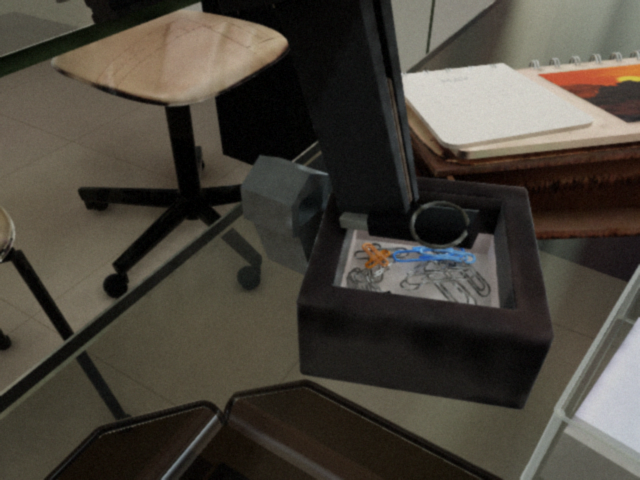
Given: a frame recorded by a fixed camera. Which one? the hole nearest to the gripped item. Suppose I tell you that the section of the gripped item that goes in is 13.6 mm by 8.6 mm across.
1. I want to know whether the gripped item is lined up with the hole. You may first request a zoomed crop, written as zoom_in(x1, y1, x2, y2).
zoom_in(260, 150, 490, 380)
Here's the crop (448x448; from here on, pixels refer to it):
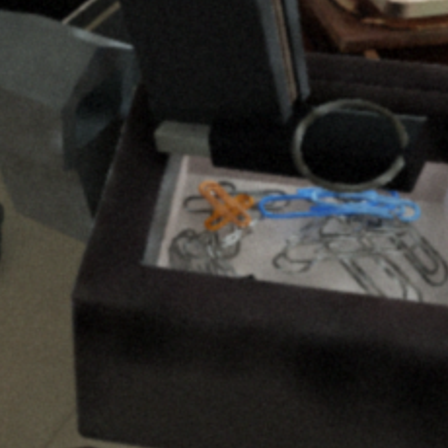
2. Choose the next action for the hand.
Tilt the gripped item's rear end 12 degrees toward the bottom of the picture and 3 degrees to the far side, pivoting on its leading end. Move the gripped item 0.002 m toward the bottom of the picture and 0.004 m to the far side. Then slide it straight in.
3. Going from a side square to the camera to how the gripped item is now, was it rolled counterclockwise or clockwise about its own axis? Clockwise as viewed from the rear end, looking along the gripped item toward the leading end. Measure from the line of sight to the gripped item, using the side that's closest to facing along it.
Counterclockwise
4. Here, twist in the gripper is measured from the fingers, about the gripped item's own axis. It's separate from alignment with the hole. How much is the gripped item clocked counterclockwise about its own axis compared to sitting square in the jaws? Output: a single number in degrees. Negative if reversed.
-1
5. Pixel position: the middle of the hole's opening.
(99, 108)
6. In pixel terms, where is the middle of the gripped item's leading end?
(169, 125)
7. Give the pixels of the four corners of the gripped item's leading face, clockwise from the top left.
(180, 99), (184, 119), (157, 152), (153, 132)
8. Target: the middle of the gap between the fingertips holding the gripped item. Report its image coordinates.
(231, 105)
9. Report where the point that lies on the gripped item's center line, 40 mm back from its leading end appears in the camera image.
(378, 150)
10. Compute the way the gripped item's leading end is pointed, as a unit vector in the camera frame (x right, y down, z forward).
[-0.87, -0.13, 0.47]
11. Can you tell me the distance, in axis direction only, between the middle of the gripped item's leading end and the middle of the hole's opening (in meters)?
0.017 m
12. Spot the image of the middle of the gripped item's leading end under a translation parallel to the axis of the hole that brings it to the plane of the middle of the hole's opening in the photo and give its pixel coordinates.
(93, 97)
